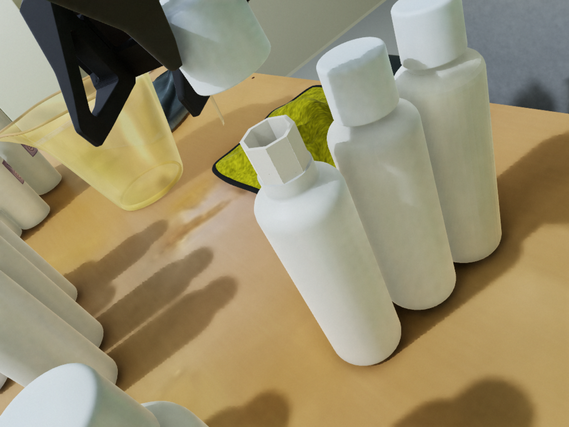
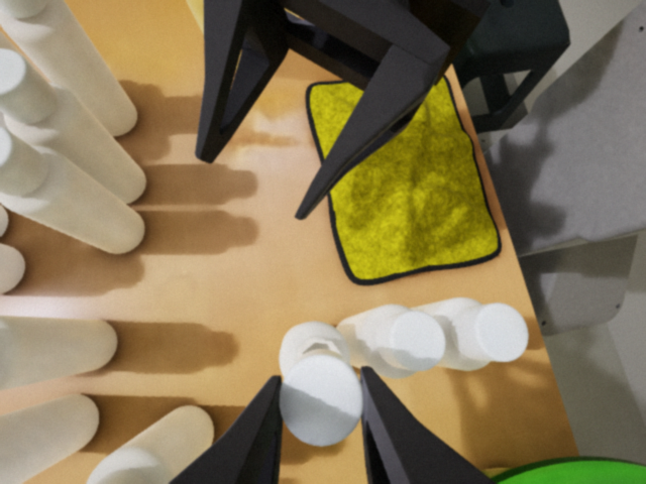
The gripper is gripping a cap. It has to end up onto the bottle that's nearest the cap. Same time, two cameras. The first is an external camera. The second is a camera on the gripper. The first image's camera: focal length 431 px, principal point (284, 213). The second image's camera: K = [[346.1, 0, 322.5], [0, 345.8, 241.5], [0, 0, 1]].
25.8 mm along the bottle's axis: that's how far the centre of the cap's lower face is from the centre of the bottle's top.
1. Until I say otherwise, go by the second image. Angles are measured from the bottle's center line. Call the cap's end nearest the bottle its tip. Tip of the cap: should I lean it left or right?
Left.
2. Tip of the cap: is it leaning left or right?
Right.
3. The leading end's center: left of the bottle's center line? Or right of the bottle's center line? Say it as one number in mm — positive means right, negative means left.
-2.1
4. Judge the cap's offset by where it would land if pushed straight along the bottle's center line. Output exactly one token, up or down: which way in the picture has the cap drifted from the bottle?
down
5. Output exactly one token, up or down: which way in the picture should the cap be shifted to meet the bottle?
up
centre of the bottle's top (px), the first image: (266, 131)
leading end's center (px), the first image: (232, 67)
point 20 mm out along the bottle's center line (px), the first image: (240, 78)
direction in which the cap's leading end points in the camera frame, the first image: [0.45, 0.63, 0.63]
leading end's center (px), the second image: (321, 386)
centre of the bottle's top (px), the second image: (320, 362)
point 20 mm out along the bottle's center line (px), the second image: (325, 367)
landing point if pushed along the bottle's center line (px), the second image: (315, 376)
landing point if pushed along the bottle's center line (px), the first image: (268, 140)
